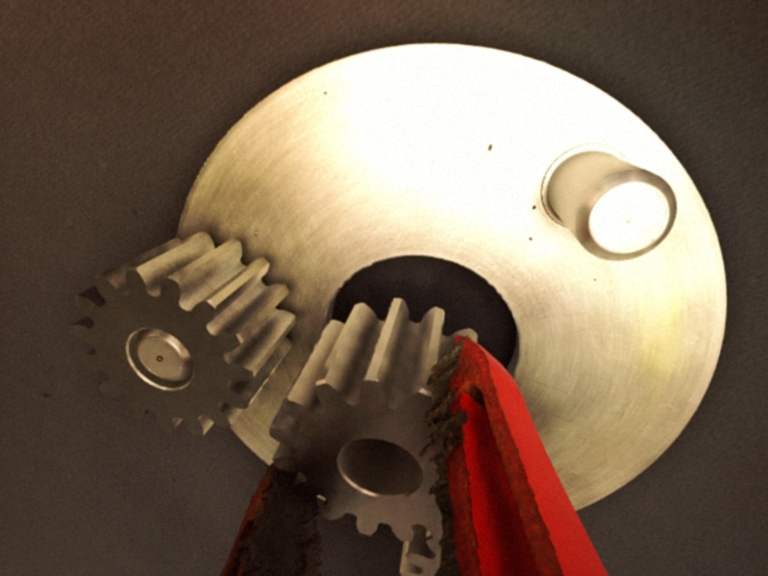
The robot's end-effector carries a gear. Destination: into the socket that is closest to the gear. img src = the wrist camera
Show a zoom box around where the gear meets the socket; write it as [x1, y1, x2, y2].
[210, 160, 610, 560]
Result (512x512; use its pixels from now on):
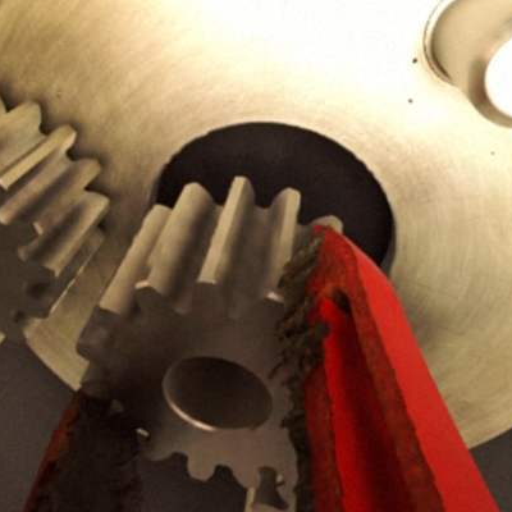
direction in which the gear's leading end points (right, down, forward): [0.20, -0.48, 0.86]
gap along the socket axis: 13.2 mm
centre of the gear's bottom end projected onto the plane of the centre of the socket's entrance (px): (255, 239)
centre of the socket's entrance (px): (265, 241)
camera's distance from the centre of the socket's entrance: 11.0 cm
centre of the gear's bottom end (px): (245, 278)
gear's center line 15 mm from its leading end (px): (230, 341)

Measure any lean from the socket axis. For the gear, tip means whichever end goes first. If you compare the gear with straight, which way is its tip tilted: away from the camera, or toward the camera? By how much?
Toward the camera, 5 degrees

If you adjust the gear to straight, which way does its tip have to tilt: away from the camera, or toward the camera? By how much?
Away from the camera, 5 degrees

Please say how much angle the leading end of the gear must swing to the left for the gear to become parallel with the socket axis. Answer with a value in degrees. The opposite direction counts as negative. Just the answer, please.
0
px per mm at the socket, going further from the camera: 4.2
